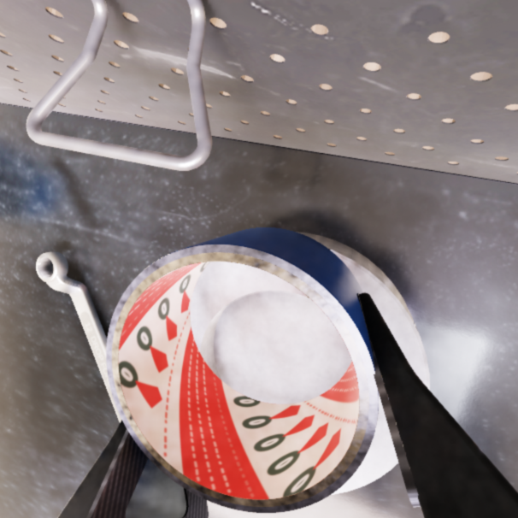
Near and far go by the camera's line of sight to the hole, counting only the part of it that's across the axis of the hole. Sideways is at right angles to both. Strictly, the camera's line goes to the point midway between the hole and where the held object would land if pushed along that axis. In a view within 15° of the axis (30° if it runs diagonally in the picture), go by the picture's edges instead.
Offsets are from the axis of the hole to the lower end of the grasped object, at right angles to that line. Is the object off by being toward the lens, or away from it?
Toward the lens, 27.2 mm.
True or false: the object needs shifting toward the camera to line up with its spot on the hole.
False
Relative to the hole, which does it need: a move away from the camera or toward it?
away
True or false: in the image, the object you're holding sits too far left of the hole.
True
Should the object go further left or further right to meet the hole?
right
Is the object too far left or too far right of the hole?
left
